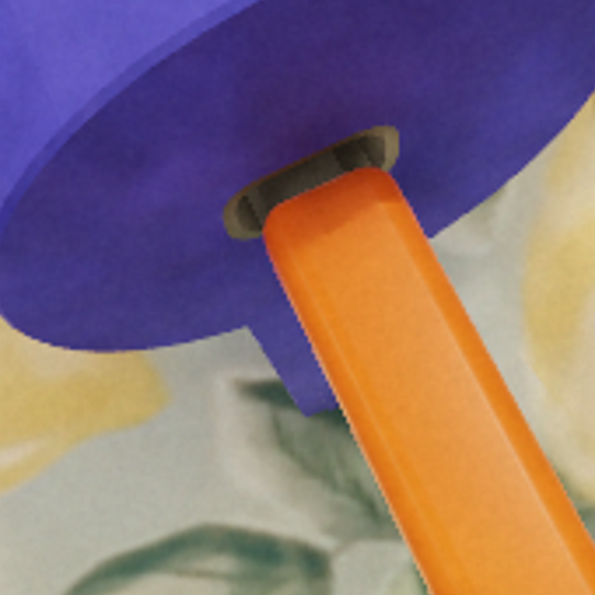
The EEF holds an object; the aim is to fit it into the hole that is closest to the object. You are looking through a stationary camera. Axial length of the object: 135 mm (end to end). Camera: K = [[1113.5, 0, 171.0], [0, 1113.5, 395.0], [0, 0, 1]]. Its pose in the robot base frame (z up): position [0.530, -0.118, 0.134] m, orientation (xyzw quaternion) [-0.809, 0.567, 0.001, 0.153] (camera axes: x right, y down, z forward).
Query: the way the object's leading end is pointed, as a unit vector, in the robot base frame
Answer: [0.73, 0.68, -0.08]
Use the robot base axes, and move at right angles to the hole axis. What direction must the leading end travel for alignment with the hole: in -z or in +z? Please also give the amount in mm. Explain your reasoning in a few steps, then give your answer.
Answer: Move right ≈ -0.2 mm, along [0.69, -0.71, 0.14]
Move away from the camera ≈ 1.5 mm, along [0.10, -0.10, -0.99]
z: -0.2 × 0.14 + 1.5 × -0.99 = -1.5 mm
Answer: 1.5 mm -z
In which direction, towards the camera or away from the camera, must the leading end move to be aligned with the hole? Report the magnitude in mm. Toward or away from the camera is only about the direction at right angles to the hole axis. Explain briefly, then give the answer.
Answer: Leading end at (319, 196), hole at (311, 185)
Gap along the axis ≈ 1.8 mm
Pushed straight in, it lands at (309, 177)
Its miss has a component of 7.7 px towards the camera
Scale that way ≈ 5.15 px/mm
Offset = 7.7 / 5.15 = 1.5 mm
Answer: 1.5 mm away
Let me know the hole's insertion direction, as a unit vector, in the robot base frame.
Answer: [0.72, 0.69, 0.00]
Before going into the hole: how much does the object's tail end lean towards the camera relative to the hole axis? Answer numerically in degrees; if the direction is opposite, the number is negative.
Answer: 5
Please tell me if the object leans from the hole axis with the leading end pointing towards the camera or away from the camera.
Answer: Away
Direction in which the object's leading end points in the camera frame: [-0.36, -0.86, 0.37]
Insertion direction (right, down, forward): [-0.38, -0.88, 0.30]
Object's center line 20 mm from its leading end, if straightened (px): (434, 422)
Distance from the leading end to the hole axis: 1.5 mm
